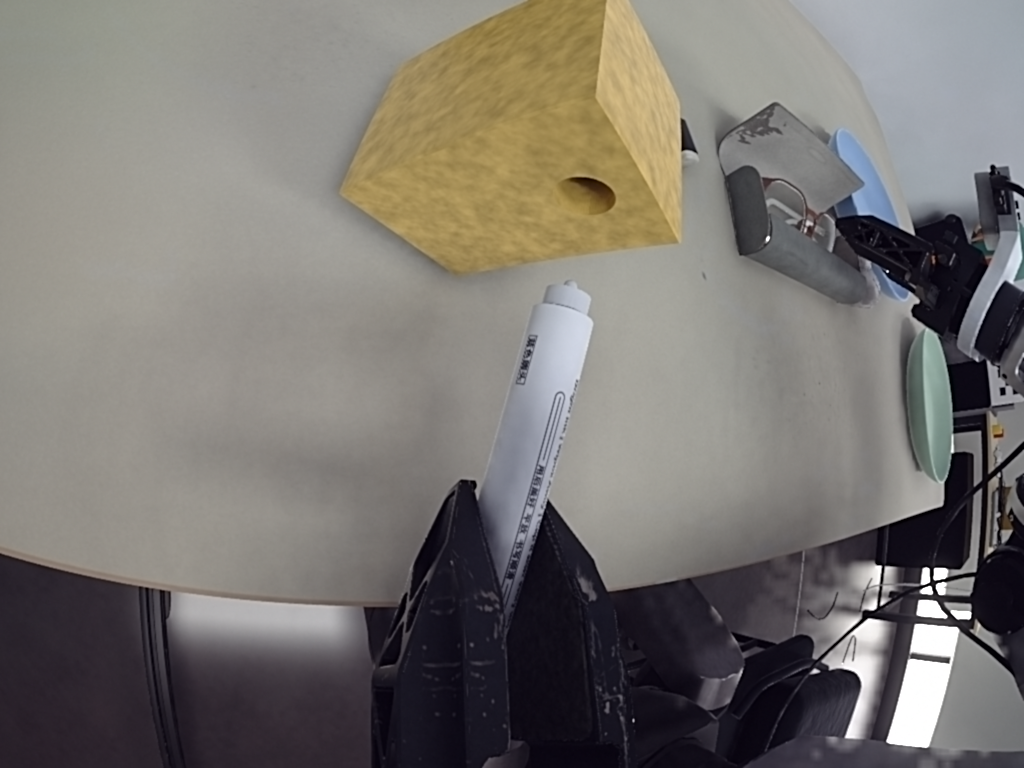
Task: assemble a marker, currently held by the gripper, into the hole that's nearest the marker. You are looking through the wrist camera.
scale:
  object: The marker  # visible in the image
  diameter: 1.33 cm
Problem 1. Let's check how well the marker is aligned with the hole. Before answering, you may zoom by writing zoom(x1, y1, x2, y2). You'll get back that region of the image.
zoom(380, 90, 900, 610)
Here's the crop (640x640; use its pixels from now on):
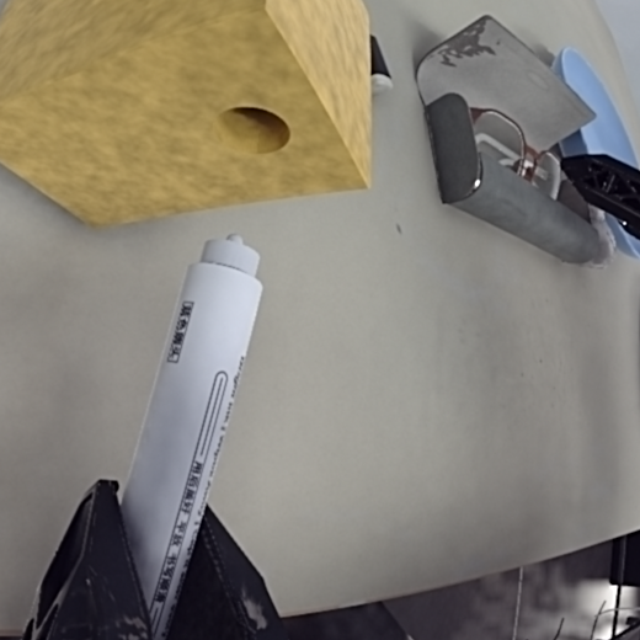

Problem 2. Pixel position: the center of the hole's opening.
(251,131)

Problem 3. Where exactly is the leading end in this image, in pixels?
(236,234)

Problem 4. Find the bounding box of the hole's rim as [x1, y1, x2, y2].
[213, 106, 290, 153]

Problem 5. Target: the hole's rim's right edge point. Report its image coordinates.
(290,137)

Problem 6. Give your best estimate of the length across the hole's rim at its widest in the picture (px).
78

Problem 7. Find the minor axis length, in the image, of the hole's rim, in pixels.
46

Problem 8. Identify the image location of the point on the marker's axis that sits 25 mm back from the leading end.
(199,373)

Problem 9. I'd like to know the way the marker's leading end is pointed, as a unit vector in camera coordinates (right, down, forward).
[0.27, -0.96, 0.11]

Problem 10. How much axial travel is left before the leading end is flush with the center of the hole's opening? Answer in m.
0.0251 m

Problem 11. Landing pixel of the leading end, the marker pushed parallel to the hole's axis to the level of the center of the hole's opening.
(252,121)

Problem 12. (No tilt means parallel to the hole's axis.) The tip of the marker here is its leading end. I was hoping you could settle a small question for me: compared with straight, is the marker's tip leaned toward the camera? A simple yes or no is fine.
Yes

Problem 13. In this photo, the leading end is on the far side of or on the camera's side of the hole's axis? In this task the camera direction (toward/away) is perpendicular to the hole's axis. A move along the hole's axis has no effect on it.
Camera's side

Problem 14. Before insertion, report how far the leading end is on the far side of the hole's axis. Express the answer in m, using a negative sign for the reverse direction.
-0.0031

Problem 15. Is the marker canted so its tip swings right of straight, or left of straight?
Right

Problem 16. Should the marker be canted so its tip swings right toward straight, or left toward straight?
Left
